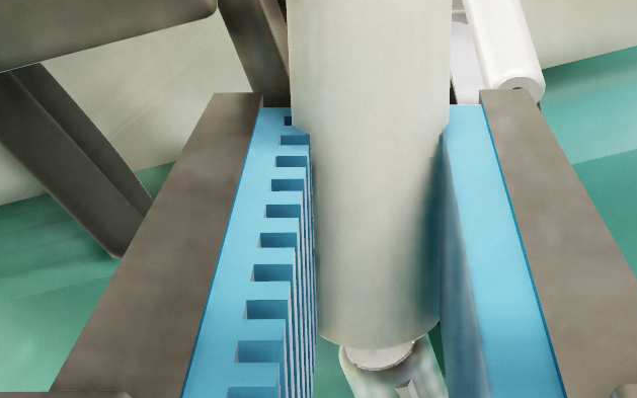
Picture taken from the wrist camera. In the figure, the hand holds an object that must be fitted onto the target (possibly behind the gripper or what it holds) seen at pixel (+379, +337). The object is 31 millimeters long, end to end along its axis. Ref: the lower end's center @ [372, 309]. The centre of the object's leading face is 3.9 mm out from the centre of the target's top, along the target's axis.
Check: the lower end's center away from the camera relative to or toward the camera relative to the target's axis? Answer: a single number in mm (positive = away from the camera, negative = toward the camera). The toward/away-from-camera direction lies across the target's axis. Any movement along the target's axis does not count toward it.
-0.3
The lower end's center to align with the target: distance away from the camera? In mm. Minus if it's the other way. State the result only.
0.3
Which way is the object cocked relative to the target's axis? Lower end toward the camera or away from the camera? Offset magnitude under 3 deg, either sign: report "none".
toward
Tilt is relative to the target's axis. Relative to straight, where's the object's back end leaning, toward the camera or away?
It's leaning away from the camera.
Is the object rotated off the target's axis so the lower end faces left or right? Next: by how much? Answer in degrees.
left, 17 deg
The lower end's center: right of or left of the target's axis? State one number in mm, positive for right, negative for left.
0.2
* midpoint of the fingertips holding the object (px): [371, 202]
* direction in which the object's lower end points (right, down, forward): [0.01, 0.86, 0.51]
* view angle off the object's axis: 55 deg
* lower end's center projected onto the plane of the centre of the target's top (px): [383, 339]
